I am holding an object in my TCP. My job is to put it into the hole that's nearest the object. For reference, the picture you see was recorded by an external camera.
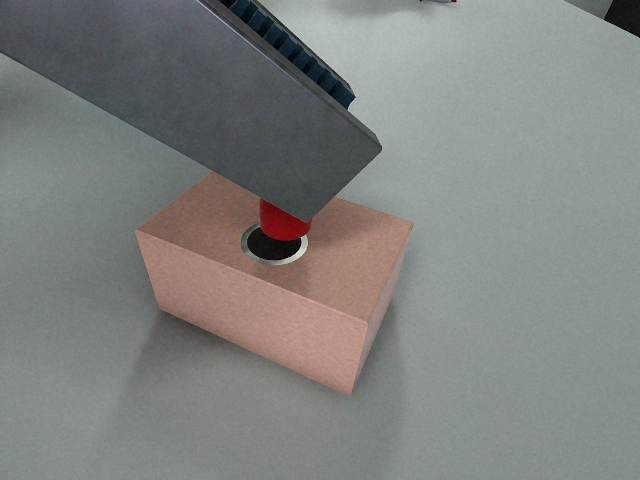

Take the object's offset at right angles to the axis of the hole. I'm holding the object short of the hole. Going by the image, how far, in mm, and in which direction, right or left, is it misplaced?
3 mm, right
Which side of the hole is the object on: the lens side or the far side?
the lens side
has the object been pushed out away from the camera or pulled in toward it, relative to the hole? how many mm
pulled in toward the camera, 2 mm
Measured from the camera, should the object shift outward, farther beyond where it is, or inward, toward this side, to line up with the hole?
Outward
